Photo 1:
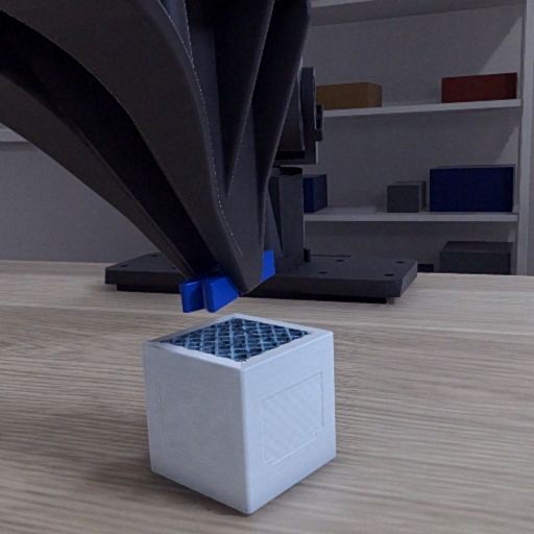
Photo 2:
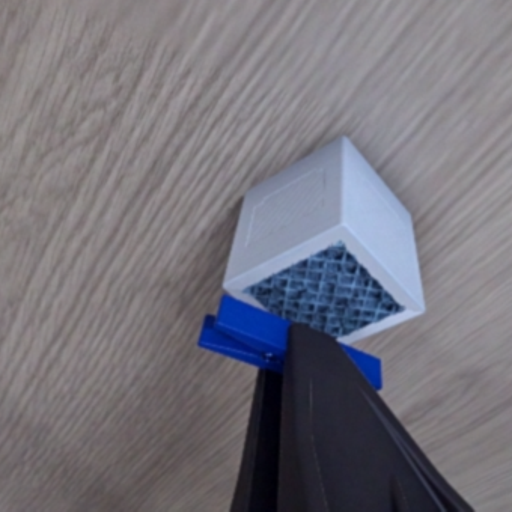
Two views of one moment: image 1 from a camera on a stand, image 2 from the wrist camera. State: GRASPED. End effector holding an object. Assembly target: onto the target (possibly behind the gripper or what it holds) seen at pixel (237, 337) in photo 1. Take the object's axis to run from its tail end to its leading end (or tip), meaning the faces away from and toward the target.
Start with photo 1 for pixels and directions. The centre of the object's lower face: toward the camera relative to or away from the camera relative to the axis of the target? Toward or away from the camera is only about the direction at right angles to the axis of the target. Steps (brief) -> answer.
Photo 1: leading end at (233, 292), target at (237, 337)
Photo 2: leading end at (297, 336), target at (325, 299)
Let g be the gap along the axis, d the offset away from photo 1's camera, and s the offset to the right in photo 1
s ≈ -0.7 mm
In photo 1 it looks 12.9 mm out along the axis: 0.96 g + 0.29 d = 12.9
In photo 2 it looks -6.3 mm across the axis (right is positive): -0.99 d + 0.15 s = -6.3
Solving: g = 11.5 mm, d = 6.3 mm
Answer: Away

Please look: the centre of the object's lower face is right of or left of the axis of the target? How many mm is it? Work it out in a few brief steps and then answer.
Leading end at (233, 292), target at (237, 337)
Gap along the axis ≈ 11.6 mm
Pushed straight on, it lands at (235, 331)
Its miss has a component of 2.4 px left
Scale that way ≈ 3.5 px/mm
Offset = 2.4 / 3.5 = 0.7 mm
Answer: Left, 0.7 mm

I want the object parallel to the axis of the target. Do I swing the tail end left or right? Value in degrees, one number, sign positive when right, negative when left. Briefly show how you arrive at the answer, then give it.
Leading end at (233, 292)
10 mm back along its center line: (229, 258)
If it were straight, that would be at (231, 258)
The difference has a component of 2.1 px left
At about 3.52 px/mm, that's 2.1 / 3.52 = 0.6 mm
Its tail end leans asin(0.6 / 10) = 3° that way, so its leading end points right
Answer: 3

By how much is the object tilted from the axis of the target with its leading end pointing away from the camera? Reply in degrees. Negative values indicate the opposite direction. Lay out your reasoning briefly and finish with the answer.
If it were straight, the object would be seen about 77° from end-on
It's seen about 77° from end-on
Its tail end leans 77 - 77 = 0°
Answer: 0
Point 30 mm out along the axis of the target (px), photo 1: (232, 231)
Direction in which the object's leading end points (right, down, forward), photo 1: [0.10, 0.98, 0.19]
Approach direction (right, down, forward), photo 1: [0.04, 0.98, 0.18]
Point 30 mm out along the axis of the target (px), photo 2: (320, 411)
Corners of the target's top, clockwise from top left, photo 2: (218, 286), (344, 221), (428, 312), (310, 361)
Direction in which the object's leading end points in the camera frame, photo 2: [0.02, -0.61, 0.79]
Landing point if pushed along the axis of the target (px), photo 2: (301, 298)
